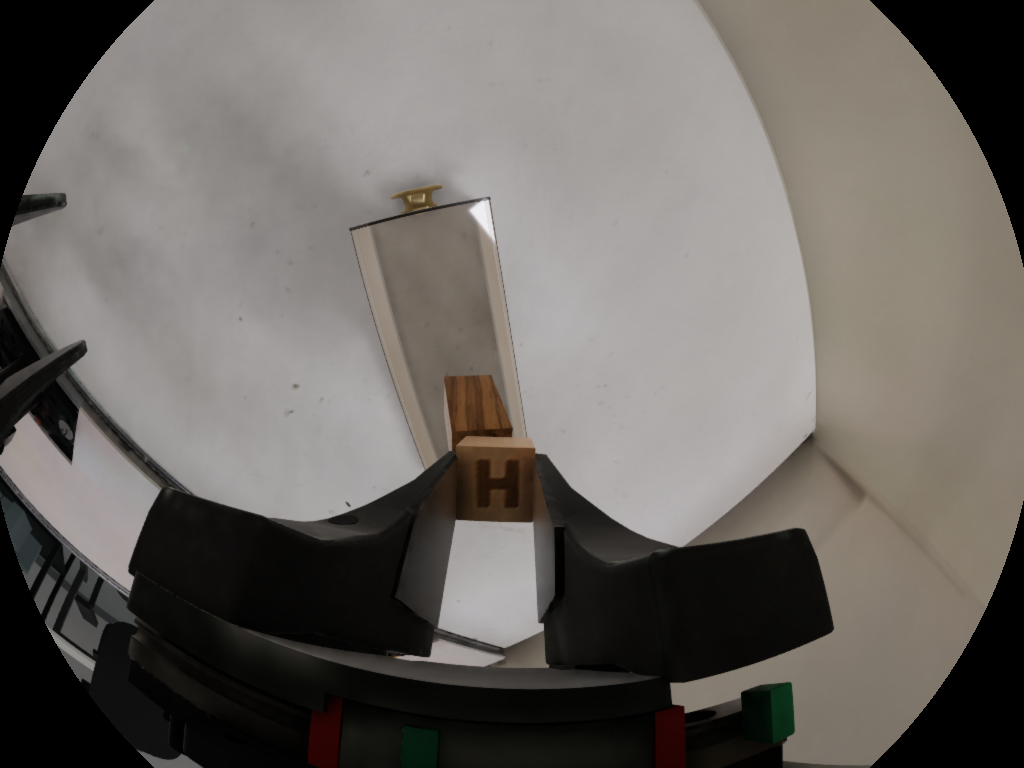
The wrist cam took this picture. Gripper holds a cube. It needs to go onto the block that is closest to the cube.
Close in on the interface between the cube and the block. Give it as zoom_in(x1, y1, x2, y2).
zoom_in(400, 410, 590, 600)
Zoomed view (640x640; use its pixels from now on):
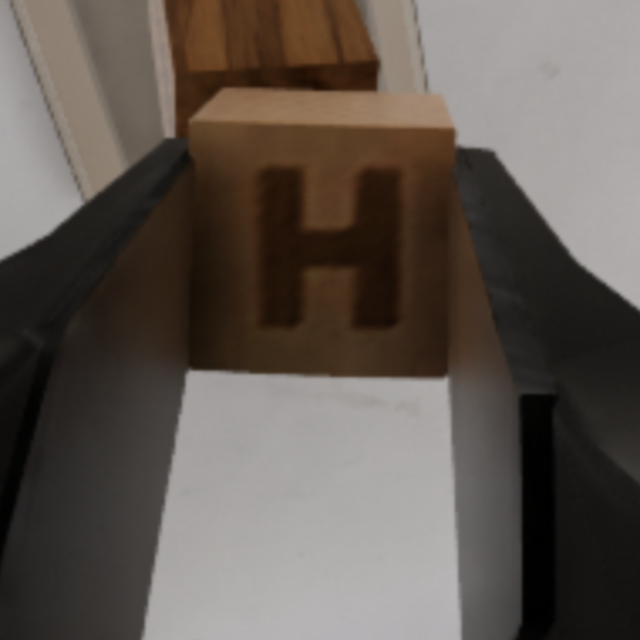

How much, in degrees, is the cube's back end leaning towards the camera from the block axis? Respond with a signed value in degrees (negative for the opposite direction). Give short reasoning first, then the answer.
If it were straight, the cube would be seen about 42° from end-on
It's seen about 12° from end-on
Its back end leans 42 - 12 = 30° closer to the camera, so its leading end points farther from the camera
=> 30

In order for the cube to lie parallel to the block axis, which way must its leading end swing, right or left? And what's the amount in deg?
Left, 7 deg

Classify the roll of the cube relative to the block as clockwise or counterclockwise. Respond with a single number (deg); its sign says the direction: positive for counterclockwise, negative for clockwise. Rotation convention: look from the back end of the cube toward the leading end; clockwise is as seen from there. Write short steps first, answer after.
Across its leading end, its midline runs from [220, 194] to [440, 201]
Matched to the block, that would run from [220, 195] to [440, 200]
So it's rolled about 0°
=> 0

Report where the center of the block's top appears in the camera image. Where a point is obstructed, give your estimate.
[275, 149]

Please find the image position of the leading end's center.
[330, 198]

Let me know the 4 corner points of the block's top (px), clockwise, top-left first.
[172, 71], [382, 59], [367, 216], [176, 232]

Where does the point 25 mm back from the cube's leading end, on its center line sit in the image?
[321, 244]

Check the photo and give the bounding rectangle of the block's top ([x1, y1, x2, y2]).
[172, 59, 382, 232]

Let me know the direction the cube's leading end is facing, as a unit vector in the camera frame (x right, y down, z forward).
[0.00, 0.02, 1.00]

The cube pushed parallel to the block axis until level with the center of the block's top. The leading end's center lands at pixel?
[310, 132]

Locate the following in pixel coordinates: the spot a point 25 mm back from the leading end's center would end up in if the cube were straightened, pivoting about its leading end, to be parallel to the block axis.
[370, 331]
